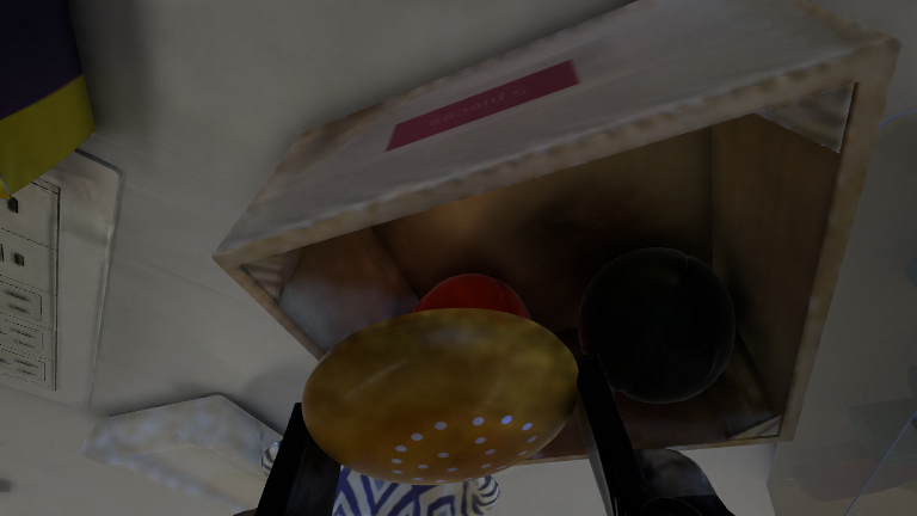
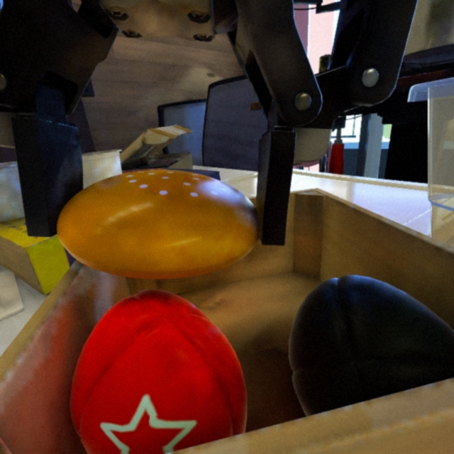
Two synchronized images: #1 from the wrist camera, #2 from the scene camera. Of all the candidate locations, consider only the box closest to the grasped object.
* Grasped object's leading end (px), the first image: (443, 388)
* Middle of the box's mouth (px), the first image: (552, 363)
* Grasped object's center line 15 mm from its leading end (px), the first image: (448, 443)
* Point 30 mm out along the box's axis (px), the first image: (564, 475)
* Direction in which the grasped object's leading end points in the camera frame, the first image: [-0.11, -0.68, 0.72]
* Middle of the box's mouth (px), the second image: (246, 246)
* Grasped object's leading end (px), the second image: (168, 226)
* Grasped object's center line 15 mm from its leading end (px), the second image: (168, 189)
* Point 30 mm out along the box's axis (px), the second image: (241, 168)
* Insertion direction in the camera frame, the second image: [0.08, 0.92, 0.37]
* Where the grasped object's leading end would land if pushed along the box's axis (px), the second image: (172, 246)
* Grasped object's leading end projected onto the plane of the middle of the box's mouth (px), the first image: (446, 360)
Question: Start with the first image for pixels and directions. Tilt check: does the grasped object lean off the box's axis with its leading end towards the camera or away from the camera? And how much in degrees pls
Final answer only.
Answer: 2 degrees towards
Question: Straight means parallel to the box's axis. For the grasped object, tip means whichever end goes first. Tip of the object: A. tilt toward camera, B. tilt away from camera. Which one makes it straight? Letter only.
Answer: B
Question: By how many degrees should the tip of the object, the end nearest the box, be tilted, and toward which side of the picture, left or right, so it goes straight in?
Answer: 10° to the right
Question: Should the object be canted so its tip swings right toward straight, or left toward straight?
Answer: Right
